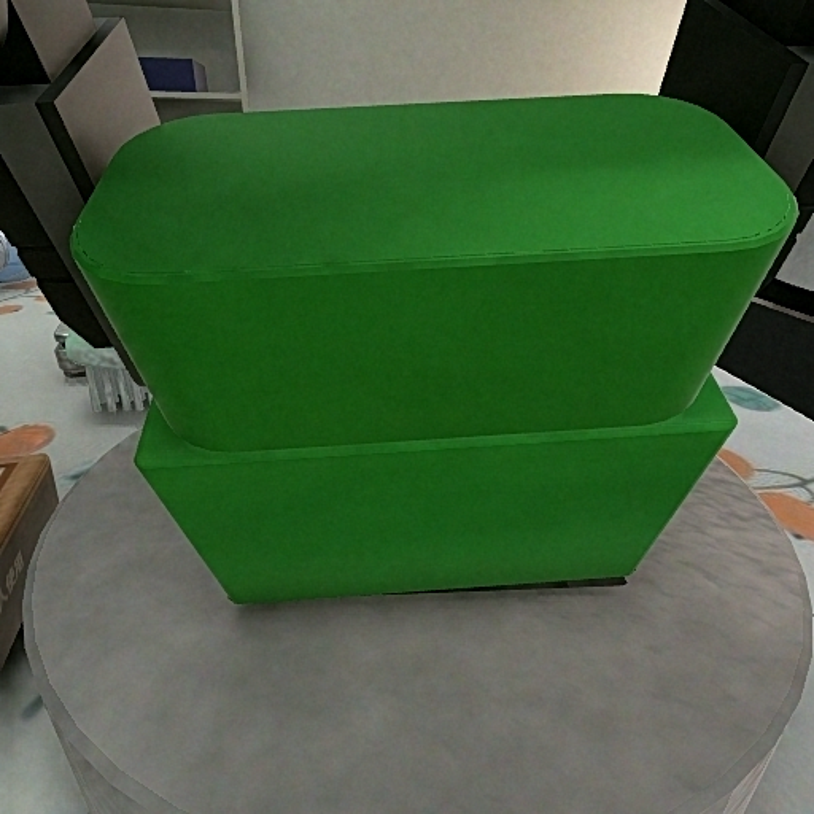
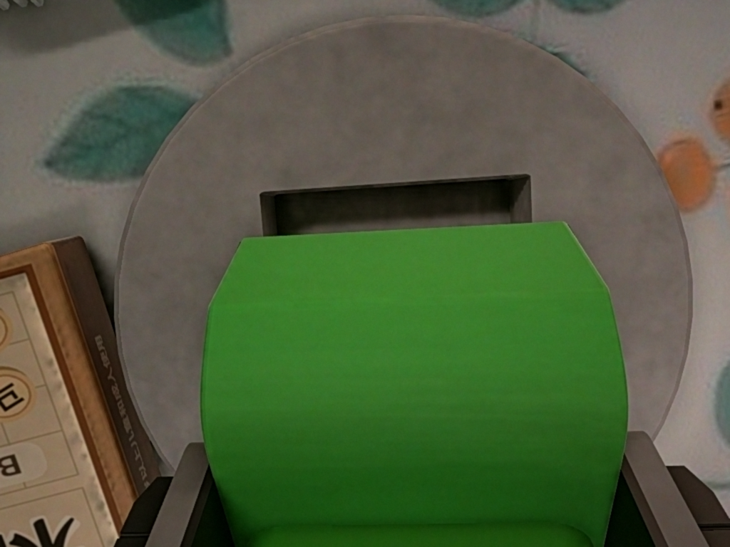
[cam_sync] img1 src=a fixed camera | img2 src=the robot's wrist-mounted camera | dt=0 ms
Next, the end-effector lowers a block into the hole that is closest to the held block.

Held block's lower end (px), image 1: (418, 429)
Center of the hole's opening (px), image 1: (416, 478)
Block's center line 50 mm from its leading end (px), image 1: (416, 176)
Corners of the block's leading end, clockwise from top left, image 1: (269, 327), (544, 310), (634, 576), (230, 605)
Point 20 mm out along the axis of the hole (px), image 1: (418, 392)
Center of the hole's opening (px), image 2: (402, 317)
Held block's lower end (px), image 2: (407, 358)
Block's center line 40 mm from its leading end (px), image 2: (414, 519)
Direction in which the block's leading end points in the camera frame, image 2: [0.04, -0.50, 0.86]
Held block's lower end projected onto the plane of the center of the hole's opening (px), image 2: (402, 342)
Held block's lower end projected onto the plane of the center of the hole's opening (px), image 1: (416, 495)
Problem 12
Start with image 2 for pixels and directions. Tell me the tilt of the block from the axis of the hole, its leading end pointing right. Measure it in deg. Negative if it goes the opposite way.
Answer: +2
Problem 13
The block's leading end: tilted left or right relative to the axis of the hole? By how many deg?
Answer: Right, 2°
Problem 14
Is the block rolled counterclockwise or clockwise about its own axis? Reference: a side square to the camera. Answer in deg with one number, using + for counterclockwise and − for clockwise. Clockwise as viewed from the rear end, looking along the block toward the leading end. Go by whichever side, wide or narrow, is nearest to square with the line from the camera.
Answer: 0
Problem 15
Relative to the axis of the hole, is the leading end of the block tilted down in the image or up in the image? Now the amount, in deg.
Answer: Up, 24°
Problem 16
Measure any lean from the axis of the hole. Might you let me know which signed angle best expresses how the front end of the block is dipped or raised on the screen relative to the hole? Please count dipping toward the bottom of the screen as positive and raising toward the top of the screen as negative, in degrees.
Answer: -24°
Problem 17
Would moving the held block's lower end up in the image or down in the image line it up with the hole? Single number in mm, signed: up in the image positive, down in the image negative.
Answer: +6.2
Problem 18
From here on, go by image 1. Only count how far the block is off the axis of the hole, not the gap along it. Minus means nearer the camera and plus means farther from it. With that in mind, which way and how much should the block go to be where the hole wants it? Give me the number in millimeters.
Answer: +6.2 mm
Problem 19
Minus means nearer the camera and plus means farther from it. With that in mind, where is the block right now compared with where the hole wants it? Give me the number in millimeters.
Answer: -6.2 mm
